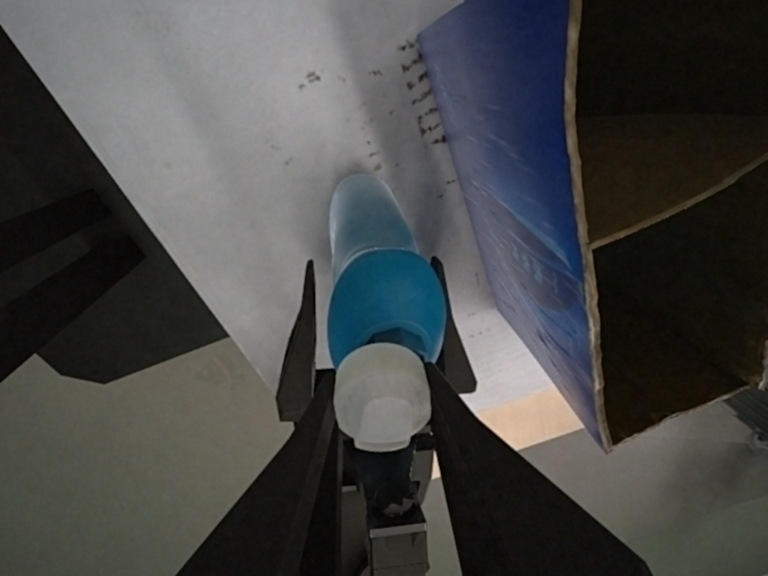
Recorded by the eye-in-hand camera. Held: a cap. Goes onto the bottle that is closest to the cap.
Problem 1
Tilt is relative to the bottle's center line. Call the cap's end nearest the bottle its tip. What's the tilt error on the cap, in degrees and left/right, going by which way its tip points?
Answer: 3.7° right
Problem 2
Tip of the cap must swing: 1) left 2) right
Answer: 1
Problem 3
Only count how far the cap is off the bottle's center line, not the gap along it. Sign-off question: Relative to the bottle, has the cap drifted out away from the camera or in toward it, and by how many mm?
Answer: In toward the camera, 2.5 mm
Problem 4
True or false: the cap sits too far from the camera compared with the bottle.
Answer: False
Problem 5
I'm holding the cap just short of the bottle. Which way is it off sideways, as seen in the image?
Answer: Left.
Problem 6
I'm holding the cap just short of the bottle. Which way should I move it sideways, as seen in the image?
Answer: Right.
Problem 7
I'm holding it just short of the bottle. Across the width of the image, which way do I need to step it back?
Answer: To the right.
